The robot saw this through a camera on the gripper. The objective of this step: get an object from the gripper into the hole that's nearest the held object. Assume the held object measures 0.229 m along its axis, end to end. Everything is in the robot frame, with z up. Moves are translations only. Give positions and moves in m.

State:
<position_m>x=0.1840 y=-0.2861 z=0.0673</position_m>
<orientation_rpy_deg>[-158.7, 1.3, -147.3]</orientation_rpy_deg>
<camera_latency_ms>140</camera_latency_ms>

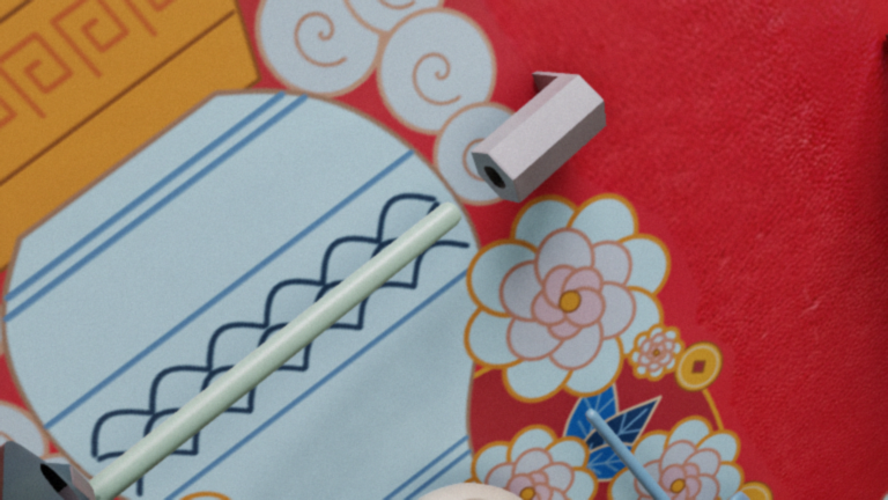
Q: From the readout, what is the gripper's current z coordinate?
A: 0.0673 m
